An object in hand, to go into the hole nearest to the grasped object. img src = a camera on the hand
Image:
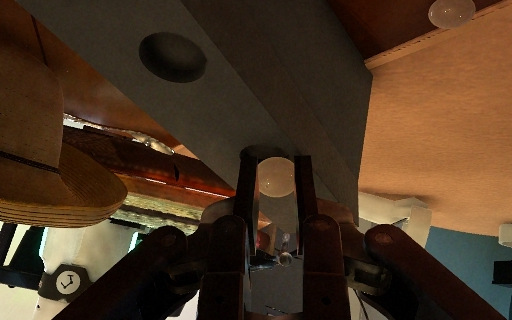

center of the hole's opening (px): (264, 158)
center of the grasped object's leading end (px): (276, 171)
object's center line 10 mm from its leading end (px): (276, 186)
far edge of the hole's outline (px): (263, 171)
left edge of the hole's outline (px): (239, 155)
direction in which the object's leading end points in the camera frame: [0.06, -0.59, 0.81]
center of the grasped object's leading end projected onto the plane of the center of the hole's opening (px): (277, 161)
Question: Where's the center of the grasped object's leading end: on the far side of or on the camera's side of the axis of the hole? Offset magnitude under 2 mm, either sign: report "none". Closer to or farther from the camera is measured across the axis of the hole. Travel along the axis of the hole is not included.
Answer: none
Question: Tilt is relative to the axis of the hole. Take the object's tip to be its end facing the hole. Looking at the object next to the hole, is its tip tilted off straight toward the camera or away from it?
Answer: Its tip is tilted off away from the camera.
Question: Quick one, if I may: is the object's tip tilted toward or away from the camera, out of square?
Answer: Away
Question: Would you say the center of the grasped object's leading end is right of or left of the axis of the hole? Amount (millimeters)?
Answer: right, 6 mm
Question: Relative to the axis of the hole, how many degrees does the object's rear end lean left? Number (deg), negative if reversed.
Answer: -2.2
